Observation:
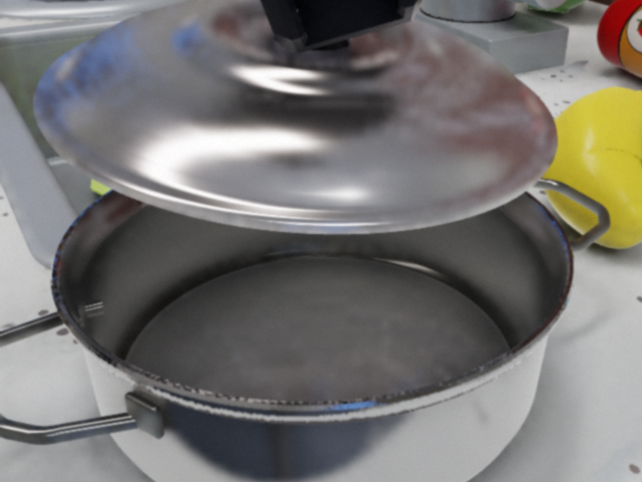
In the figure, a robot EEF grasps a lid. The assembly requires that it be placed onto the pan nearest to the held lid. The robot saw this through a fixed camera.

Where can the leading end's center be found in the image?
[307, 99]
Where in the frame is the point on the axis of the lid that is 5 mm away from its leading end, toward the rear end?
[308, 75]
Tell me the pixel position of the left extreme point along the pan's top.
[59, 237]
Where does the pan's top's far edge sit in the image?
[317, 135]
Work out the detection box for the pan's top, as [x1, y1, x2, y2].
[53, 136, 575, 407]
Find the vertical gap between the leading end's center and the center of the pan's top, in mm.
23
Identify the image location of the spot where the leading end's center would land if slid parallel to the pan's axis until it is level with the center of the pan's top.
[309, 203]
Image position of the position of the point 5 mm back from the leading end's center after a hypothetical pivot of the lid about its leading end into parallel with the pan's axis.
[306, 74]
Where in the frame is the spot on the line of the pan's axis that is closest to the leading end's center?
[318, 122]
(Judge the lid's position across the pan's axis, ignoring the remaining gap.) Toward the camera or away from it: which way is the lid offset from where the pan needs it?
Away
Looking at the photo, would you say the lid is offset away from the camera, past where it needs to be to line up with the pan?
Yes
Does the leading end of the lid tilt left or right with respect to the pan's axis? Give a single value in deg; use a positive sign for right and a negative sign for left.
-5
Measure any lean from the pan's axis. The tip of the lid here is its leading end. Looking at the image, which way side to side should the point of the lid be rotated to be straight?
Right
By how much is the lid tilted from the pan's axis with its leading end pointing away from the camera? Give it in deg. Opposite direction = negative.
3
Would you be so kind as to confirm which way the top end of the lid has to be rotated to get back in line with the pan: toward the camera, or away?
Away
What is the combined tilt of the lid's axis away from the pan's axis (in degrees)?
6
